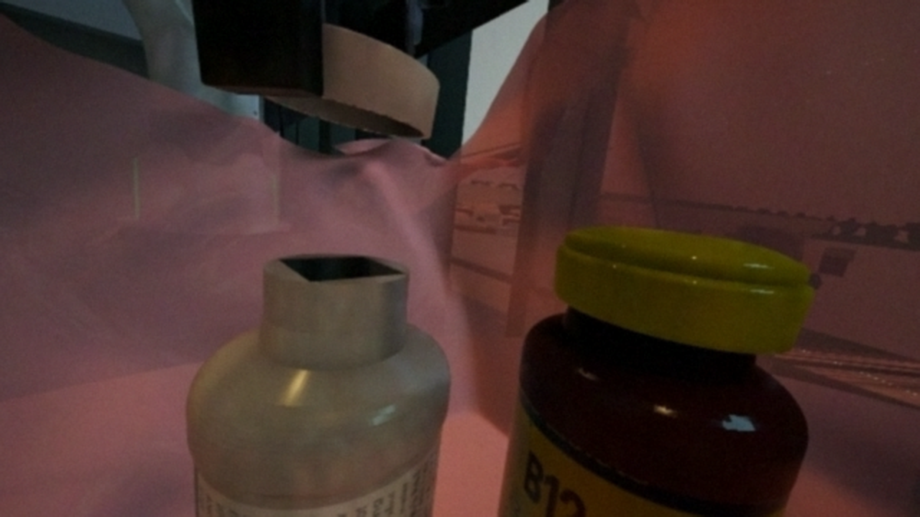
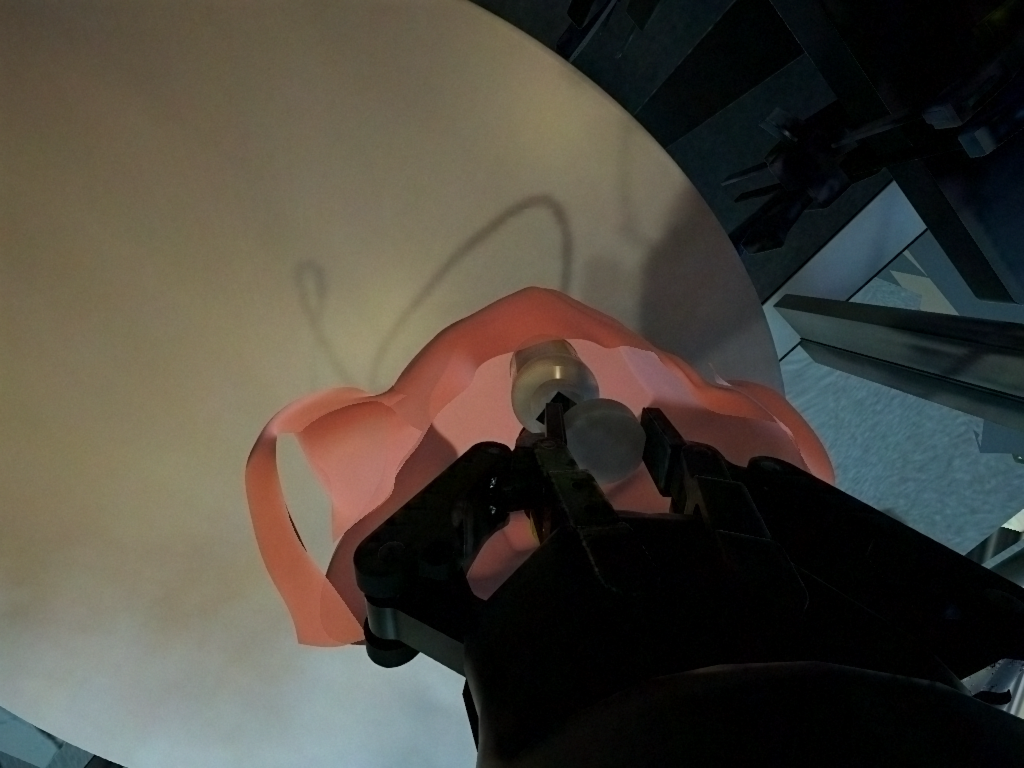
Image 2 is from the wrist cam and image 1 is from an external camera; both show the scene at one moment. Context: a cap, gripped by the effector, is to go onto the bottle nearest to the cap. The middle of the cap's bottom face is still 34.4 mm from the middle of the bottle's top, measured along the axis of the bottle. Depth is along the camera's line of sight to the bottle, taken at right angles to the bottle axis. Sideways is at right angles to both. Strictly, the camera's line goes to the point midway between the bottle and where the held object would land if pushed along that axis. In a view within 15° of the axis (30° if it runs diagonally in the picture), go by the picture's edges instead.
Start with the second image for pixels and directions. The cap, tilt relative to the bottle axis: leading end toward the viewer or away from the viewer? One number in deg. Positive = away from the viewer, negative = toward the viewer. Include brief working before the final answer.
If it were straight, the cap would be seen about 31° from end-on
It's seen about 36° from end-on
Its tail end leans 36 - 31 = 5° away from the viewer, so its leading end points toward the viewer
Answer: -5
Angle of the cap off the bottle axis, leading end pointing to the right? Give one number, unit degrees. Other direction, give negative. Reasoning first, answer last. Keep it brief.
Leading end at [596, 435]
10 mm back along its center line: [601, 447]
If it were straight, that would be at [602, 445]
The difference has a component of 1.4 px to the left
At about 2.3 px/mm, that's 1.4 / 2.3 = 0.6 mm
Its tail end leans asin(0.6 / 10) = 3° that way, so its leading end points to the right
Answer: 3
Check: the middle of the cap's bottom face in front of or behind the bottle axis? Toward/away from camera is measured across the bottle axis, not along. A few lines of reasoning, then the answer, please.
The second image: leading end at [596, 435], bottle at [561, 415]
The first image: leading end at [351, 118], bottle at [342, 266]
Let g be the gap along the axis, d the offset away from the second image's camera, and s the offset to the right in the second image
s ≈ 12.2 mm
In the second image it looks 14.0 mm out along the axis: 0.44 g + 0.89 d - 0.06 s = 14.0
In the first image it looks 36.2 mm out along the axis: 0.98 g - 0.02 d + 0.22 s = 36.2
Solving: g = 34.2 mm, d = -0.4 mm
Answer: in front
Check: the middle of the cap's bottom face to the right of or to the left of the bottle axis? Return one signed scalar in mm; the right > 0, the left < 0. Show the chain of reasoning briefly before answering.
Leading end at [596, 435], bottle at [561, 415]
Gap along the axis ≈ 34.4 mm
Pushed straight on, it lands at [581, 406]
Its miss has a component of 22.0 px to the right
Scale that way ≈ 1.81 px/mm
Offset = 22.0 / 1.81 = 12.2 mm
Answer: 12.2
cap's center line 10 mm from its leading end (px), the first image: [357, 74]
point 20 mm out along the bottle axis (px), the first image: [346, 176]
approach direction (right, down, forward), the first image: [-0.11, 0.98, 0.17]
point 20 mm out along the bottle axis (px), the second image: [567, 432]
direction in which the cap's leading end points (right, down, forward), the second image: [0.00, -0.43, 0.90]
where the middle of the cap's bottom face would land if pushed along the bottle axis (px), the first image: [344, 256]
